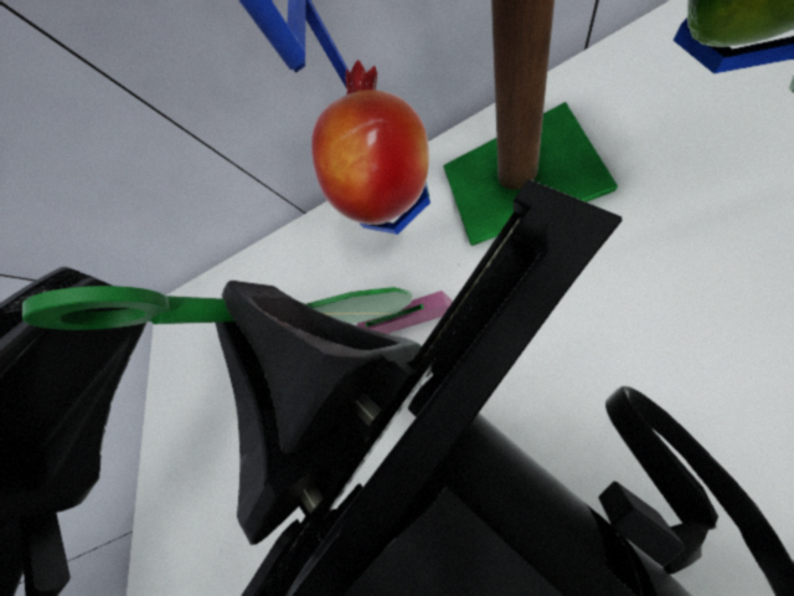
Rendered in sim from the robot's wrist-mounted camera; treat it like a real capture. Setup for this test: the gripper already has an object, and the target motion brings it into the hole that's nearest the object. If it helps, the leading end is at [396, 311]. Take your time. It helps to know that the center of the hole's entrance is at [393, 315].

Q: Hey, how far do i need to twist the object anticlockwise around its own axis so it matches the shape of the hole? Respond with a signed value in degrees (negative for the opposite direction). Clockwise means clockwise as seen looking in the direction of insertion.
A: -1
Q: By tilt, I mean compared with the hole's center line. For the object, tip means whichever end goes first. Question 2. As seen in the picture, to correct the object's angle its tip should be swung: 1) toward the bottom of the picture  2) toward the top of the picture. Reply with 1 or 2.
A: 1
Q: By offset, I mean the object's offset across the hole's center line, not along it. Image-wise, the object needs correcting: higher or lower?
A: Lower
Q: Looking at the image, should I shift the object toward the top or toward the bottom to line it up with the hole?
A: Shift it toward the bottom of the image.
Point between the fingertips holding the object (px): [243, 303]
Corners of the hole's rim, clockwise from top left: [367, 322], [420, 304], [421, 309], [367, 326]
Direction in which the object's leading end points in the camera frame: [0.43, 0.05, 0.90]
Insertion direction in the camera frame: [0.41, 0.21, 0.89]
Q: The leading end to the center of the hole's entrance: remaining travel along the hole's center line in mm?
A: Can't tell exactly at this size: roughly 1 to 25 mm. A closer look would settle it.
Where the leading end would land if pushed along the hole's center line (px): [398, 312]
